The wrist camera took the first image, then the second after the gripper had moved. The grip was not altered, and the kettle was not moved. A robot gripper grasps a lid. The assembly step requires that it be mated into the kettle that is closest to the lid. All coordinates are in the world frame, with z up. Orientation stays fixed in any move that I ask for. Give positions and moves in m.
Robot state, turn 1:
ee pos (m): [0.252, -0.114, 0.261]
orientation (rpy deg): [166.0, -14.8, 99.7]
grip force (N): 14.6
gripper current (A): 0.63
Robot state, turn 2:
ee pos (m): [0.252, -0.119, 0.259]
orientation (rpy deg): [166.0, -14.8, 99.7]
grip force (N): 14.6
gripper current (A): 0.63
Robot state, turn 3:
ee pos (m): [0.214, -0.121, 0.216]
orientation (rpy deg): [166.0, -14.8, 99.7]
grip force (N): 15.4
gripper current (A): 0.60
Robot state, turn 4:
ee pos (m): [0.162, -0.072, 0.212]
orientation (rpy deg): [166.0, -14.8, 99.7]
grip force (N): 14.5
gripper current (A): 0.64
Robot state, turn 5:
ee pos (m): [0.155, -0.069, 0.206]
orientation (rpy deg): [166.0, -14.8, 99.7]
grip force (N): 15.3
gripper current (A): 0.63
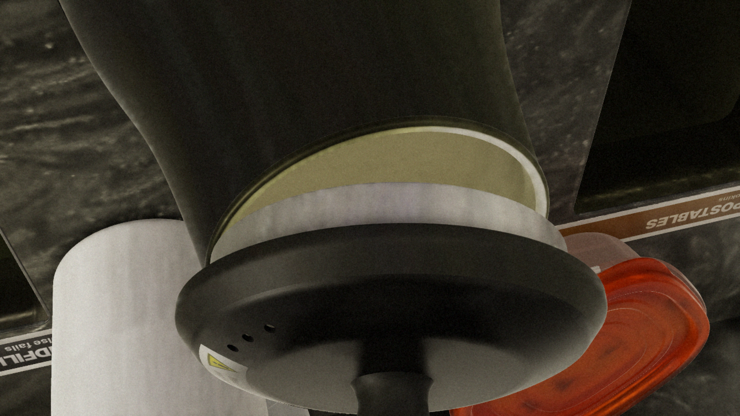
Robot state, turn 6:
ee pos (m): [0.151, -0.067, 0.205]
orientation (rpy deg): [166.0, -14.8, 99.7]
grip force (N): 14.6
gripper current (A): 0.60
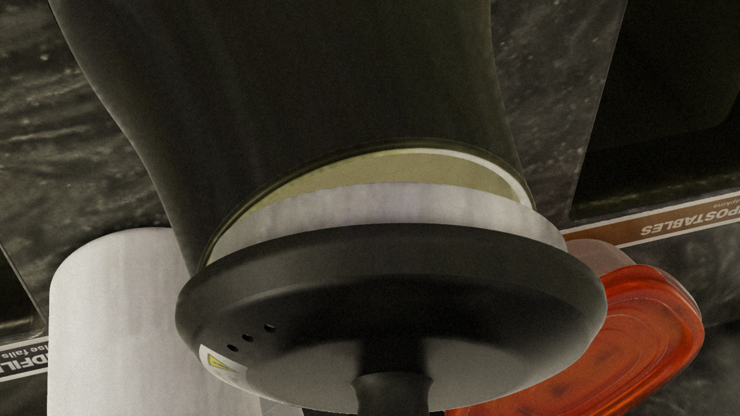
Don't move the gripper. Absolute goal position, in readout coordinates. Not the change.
[0.151, -0.067, 0.205]

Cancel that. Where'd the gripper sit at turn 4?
[0.162, -0.072, 0.212]

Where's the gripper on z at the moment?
0.205 m

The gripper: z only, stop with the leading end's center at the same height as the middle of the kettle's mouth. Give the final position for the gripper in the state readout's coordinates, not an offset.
[0.151, -0.067, 0.189]
